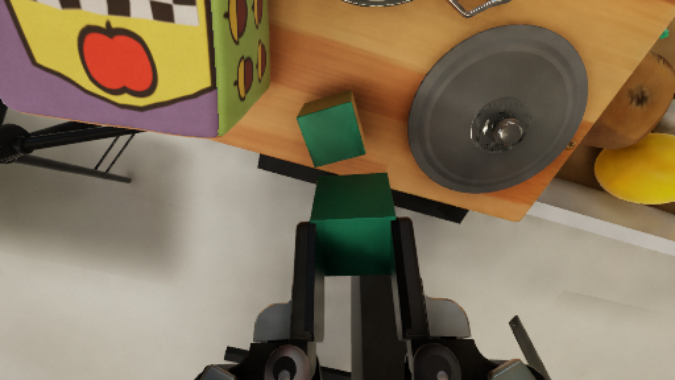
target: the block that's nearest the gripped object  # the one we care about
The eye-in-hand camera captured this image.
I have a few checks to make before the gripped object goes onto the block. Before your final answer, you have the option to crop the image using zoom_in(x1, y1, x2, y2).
zoom_in(210, 70, 450, 310)
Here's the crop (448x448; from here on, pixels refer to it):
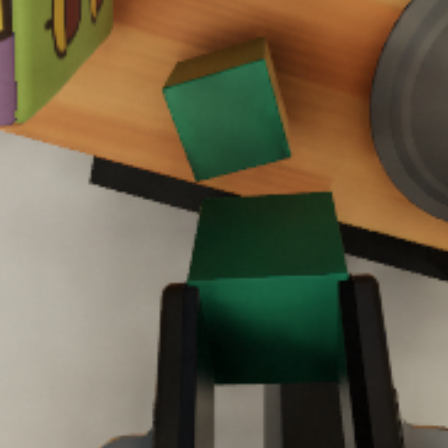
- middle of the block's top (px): x=228, y=124
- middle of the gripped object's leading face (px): x=270, y=246
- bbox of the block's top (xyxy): [160, 58, 292, 183]
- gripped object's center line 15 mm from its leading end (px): x=270, y=286
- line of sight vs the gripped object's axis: 36°
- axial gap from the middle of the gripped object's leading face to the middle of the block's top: 34.9 mm
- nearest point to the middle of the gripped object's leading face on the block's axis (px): x=218, y=178
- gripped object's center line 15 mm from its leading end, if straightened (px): x=270, y=283
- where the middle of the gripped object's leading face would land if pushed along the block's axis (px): x=270, y=182
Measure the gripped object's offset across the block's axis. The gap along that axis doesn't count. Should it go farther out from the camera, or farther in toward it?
Farther in toward the camera, 16.8 mm.
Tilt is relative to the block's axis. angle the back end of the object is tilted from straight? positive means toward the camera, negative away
-3°
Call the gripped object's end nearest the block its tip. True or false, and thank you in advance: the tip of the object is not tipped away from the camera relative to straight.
True
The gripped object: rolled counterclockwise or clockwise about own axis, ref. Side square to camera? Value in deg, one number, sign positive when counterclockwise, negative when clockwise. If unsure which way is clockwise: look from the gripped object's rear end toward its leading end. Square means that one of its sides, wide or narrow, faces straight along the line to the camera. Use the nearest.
3
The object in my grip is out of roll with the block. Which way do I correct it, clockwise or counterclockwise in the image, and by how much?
Counterclockwise, by 12°.
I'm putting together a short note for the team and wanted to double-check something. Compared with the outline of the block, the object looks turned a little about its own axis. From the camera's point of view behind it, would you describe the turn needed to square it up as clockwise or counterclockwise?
Counterclockwise
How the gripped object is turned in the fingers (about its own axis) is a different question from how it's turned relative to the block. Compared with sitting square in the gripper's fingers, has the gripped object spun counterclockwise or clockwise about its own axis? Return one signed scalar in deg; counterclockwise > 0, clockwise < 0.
0
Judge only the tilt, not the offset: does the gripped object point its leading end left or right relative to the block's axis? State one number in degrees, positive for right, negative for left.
0
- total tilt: 3°
